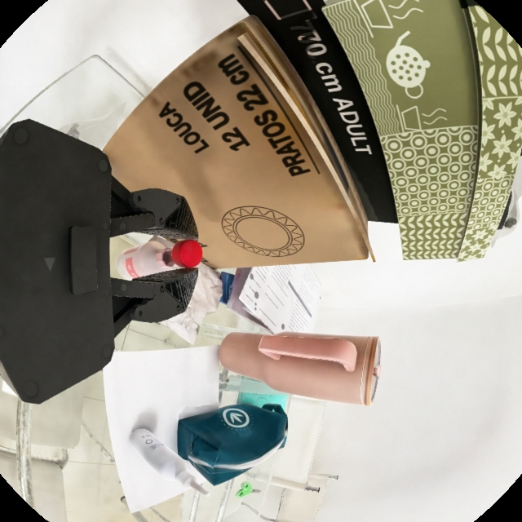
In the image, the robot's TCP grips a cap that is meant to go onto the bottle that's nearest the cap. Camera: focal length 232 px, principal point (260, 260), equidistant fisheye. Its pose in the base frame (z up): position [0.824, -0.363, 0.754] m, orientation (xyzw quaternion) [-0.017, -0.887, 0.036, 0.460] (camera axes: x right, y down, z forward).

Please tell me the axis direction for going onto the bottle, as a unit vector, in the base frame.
[0.00, 0.00, -1.00]
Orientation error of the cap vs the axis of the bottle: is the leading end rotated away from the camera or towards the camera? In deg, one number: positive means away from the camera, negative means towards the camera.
6
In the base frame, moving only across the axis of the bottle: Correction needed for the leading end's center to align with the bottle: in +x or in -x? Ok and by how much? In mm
2 mm -x
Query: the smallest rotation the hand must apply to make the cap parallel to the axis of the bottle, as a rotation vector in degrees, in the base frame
[5, -6, 0]
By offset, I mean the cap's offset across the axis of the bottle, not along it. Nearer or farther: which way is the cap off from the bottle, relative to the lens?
Nearer
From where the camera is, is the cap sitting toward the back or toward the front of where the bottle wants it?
front
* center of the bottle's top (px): (169, 257)
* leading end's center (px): (182, 254)
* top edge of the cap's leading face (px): (181, 240)
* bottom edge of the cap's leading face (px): (184, 267)
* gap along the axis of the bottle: 26 mm
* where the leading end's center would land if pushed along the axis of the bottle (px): (167, 256)
